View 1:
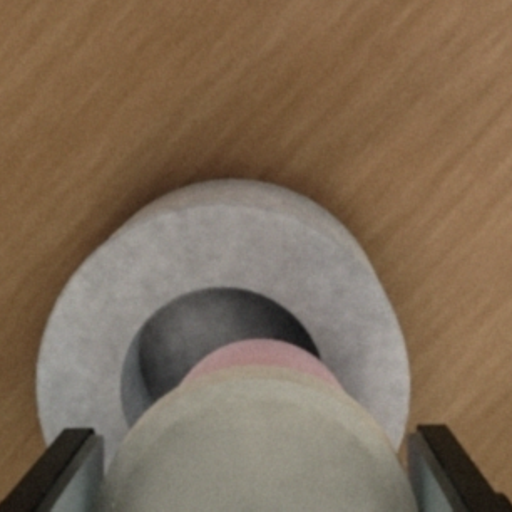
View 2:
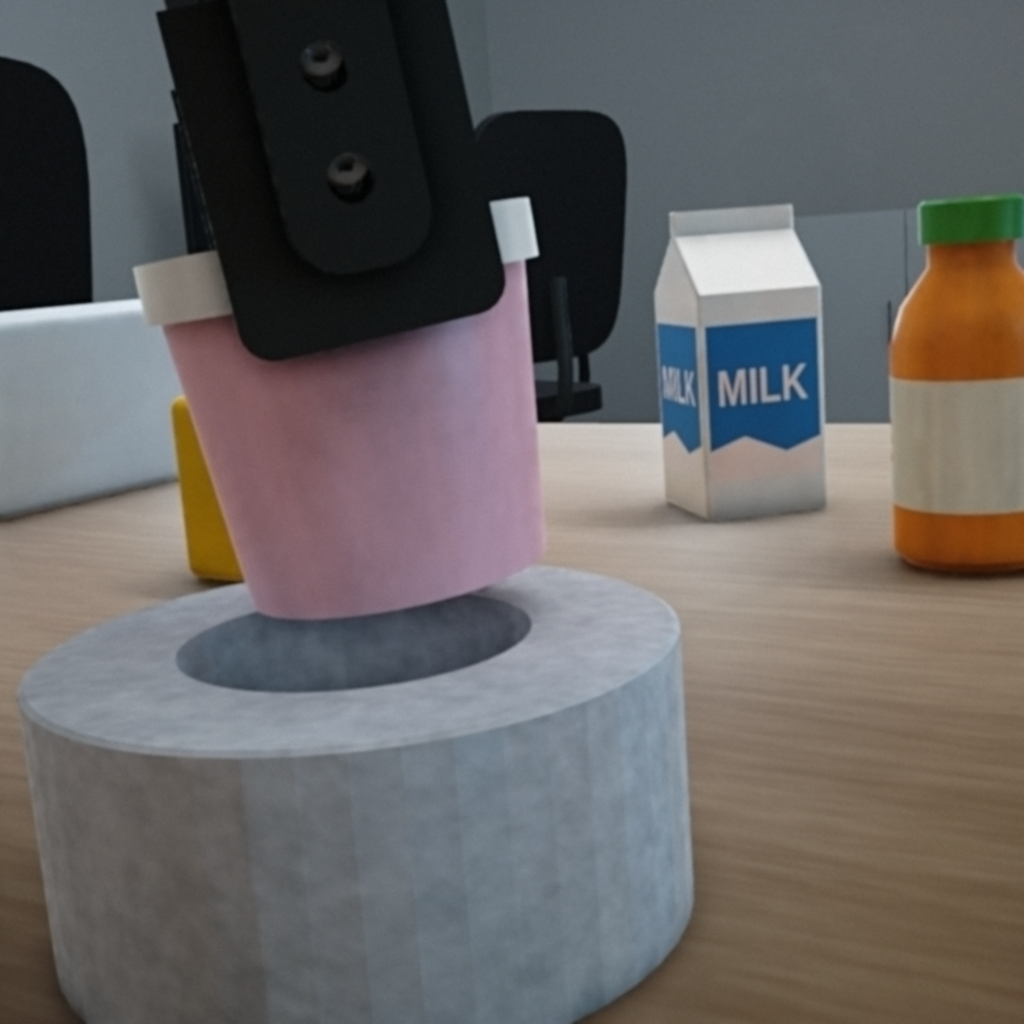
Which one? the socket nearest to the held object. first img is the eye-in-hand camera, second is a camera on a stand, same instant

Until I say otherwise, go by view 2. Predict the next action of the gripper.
Swing the held object's rear end 5.9° right, pivoting on its leading end. Move the held object 7 mm left and 10 mm to the near side. Then guide it straight in.
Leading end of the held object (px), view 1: [260, 434]
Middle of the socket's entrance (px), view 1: [222, 388]
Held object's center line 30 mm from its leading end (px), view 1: [257, 494]
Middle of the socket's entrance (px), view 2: [355, 635]
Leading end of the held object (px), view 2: [400, 571]
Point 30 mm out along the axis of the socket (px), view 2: [335, 425]
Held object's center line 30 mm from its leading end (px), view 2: [360, 372]
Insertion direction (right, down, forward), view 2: [0.07, 0.98, 0.19]
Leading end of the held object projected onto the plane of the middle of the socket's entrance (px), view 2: [403, 613]
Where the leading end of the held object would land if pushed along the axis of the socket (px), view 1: [260, 421]
